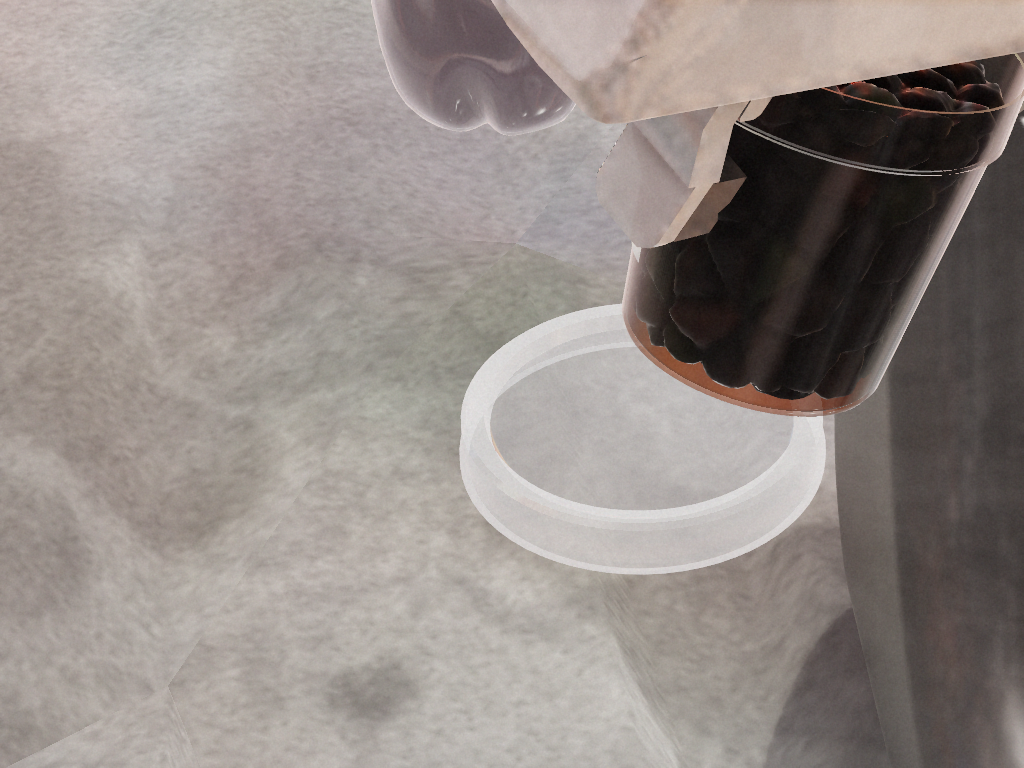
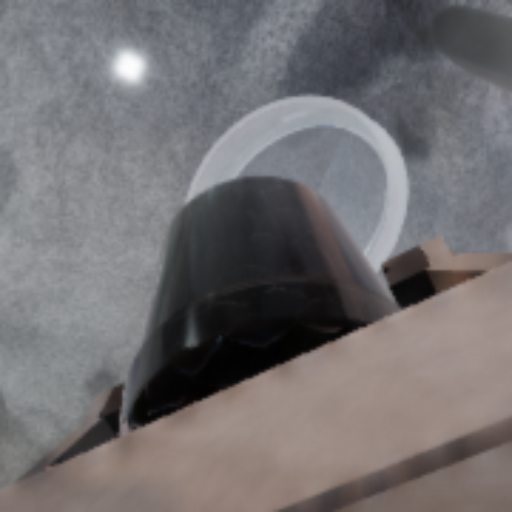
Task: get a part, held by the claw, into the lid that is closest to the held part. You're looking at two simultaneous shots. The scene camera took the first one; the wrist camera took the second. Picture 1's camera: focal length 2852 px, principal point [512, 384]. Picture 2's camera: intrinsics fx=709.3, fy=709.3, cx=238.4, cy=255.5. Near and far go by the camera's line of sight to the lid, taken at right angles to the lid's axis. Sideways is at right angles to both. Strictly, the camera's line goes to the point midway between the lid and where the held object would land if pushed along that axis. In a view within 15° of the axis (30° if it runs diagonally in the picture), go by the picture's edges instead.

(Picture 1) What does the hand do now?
Tilt the part's rear end 16° left and 10° towards the camera, pivoting on its leading end. Shift the part 20.5 mm left and 7.2 mm towards the camera. Then guide it straight in.
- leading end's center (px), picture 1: [748, 346]
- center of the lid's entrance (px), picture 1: [641, 407]
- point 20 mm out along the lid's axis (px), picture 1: [639, 323]
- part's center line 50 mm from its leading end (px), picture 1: [825, 112]
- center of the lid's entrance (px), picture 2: [309, 225]
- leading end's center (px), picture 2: [254, 256]
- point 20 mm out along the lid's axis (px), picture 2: [344, 255]
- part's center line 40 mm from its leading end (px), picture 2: [272, 355]
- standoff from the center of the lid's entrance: 8.8 mm
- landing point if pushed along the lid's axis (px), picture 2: [241, 242]
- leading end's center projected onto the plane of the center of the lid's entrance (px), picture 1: [748, 383]
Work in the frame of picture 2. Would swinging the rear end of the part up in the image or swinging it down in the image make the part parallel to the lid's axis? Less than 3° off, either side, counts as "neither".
up
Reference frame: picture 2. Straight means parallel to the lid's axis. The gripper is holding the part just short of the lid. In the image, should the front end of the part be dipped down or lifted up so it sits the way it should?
down
